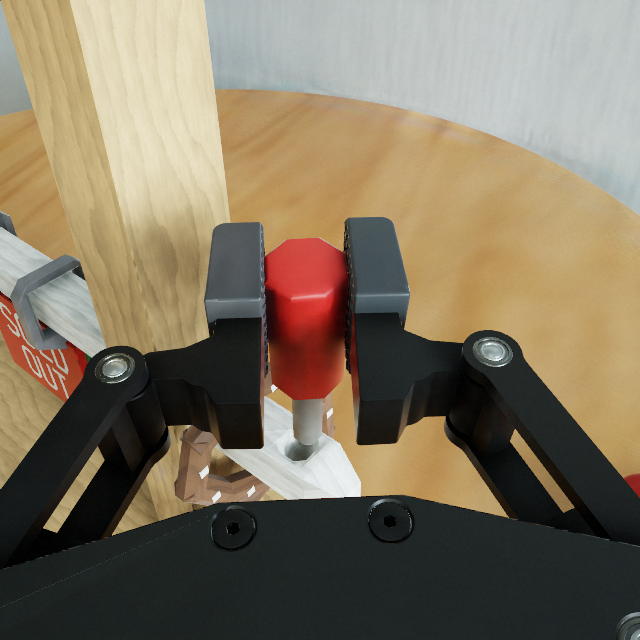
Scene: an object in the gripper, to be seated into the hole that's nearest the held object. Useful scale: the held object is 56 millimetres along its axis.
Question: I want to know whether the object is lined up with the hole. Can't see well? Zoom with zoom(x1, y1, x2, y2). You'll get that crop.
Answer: zoom(200, 300, 400, 500)
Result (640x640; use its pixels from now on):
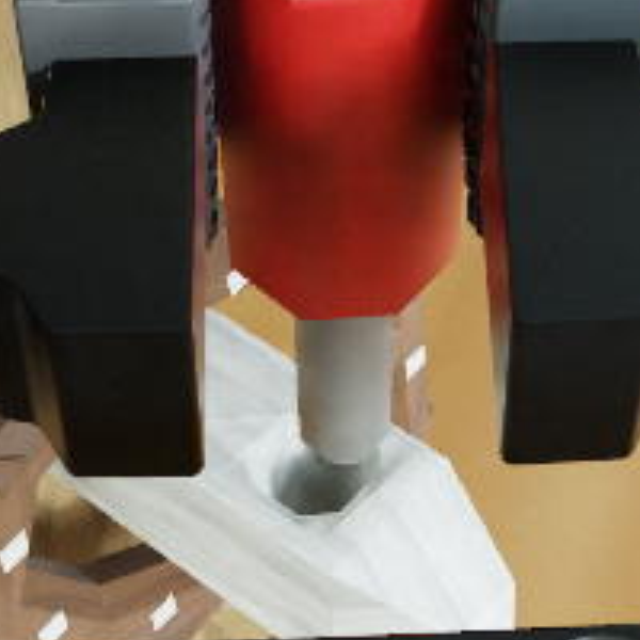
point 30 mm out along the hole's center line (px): [297, 161]

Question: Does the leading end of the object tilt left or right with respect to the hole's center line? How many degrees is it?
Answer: left, 0.7 degrees

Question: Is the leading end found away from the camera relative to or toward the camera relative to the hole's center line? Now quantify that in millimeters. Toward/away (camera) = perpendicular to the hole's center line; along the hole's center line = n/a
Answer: toward, 5.1 mm

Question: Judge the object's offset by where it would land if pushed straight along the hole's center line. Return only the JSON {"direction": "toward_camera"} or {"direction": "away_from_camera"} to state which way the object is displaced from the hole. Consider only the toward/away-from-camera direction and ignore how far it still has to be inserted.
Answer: {"direction": "toward_camera"}
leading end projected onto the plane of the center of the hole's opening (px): [347, 520]
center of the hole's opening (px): [314, 464]
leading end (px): [344, 447]

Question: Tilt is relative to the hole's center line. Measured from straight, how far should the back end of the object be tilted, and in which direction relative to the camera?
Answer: 11.2°, away from the camera

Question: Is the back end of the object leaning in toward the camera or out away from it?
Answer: toward
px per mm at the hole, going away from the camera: 11.1
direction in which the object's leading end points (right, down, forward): [-0.01, 0.61, 0.79]
